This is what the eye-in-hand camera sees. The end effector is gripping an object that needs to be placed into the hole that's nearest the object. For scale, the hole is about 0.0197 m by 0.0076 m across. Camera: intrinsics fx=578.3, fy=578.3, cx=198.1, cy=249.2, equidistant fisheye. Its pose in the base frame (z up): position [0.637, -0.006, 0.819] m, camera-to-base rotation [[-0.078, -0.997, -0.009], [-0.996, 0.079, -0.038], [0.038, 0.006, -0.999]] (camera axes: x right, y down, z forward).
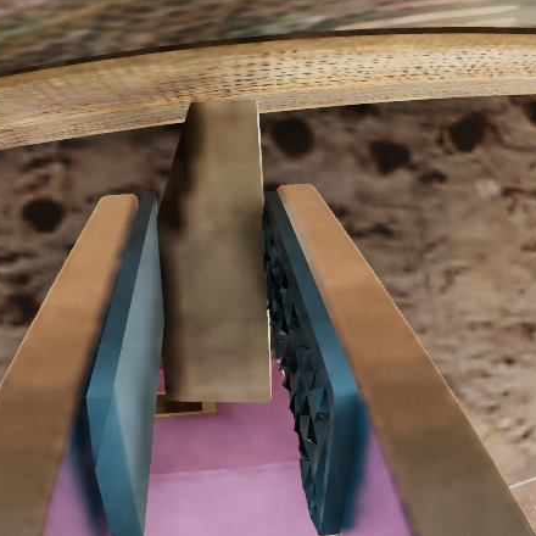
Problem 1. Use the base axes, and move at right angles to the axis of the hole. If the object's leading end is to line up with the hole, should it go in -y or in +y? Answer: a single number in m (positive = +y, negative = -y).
0.0128
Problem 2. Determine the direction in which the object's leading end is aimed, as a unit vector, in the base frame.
[-0.97, 0.00, -0.23]
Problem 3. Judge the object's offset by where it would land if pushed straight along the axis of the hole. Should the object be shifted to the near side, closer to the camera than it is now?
No
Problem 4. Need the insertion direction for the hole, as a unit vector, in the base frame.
[-0.97, 0.00, -0.24]
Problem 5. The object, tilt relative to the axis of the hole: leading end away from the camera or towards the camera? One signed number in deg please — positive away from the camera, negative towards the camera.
-1
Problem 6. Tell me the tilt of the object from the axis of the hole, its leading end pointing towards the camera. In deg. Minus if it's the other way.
1
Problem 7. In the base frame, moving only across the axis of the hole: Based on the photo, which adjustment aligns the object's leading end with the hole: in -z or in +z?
-z
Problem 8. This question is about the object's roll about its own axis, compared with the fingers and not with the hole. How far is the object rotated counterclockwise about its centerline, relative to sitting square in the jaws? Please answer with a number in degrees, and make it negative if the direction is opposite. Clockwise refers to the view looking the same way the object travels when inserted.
-8
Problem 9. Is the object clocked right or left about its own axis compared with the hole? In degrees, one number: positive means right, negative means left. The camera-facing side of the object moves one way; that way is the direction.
-11
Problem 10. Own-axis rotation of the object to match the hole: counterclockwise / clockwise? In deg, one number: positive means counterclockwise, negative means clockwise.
11
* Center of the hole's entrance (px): [150, 404]
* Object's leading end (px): [219, 394]
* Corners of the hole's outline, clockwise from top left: [100, 398], [200, 391], [203, 410], [96, 418]
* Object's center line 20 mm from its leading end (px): [213, 285]
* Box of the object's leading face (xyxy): [166, 386, 271, 402]
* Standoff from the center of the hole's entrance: 0.0051 m
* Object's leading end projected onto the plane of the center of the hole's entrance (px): [221, 419]
